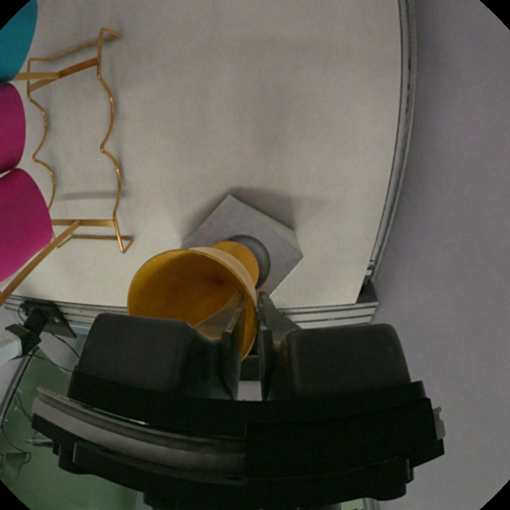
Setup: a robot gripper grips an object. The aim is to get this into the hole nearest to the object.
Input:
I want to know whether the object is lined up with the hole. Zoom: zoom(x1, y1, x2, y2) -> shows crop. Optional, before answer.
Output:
zoom(110, 140, 320, 350)
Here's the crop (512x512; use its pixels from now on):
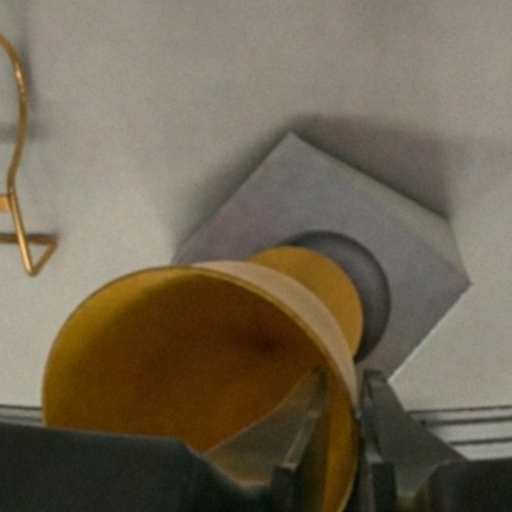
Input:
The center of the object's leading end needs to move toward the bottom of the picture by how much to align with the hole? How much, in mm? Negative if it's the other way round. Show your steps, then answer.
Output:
Leading end at [289, 320], hole at [317, 301]
Gap along the axis ≈ 10.9 mm
Pushed straight in, it lands at [293, 321]
Its miss has a component of 18.9 px toward the bottom of the picture
Scale that way ≈ 1.86 px/mm
Offset = 18.9 / 1.86 = 10.2 mm
Answer: -10.2
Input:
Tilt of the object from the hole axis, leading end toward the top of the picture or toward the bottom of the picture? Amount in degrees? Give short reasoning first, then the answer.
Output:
Leading end at [289, 320]
50 mm back along its center line: [271, 339]
If it were straight, that would be at [263, 314]
The difference has a component of 25.1 px toward the bottom of the picture
At about 2.3 px/mm, that's 25.1 / 2.3 = 10.9 mm
Its back end leans asin(10.9 / 50) = 13° that way, so its leading end points toward the top of the picture
Answer: 13° up
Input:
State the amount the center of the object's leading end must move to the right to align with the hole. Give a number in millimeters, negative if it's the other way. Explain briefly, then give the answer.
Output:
Leading end at [289, 320], hole at [317, 301]
Gap along the axis ≈ 10.9 mm
Pushed straight in, it lands at [293, 321]
Its miss has a component of 23.4 px to the left
Scale that way ≈ 1.82 px/mm
Offset = 23.4 / 1.82 = 12.9 mm
Answer: 12.9
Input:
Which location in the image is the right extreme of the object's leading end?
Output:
[362, 318]
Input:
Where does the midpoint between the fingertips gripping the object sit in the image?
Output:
[349, 368]
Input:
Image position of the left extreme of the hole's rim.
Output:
[246, 302]
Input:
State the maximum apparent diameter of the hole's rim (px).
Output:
146
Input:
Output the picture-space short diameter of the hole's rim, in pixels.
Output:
142
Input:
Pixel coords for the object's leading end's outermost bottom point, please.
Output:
[291, 390]
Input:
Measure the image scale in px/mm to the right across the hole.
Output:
1.8
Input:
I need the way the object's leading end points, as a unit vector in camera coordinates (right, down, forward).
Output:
[0.05, -0.10, 0.99]
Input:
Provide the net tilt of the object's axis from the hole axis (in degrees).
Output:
13
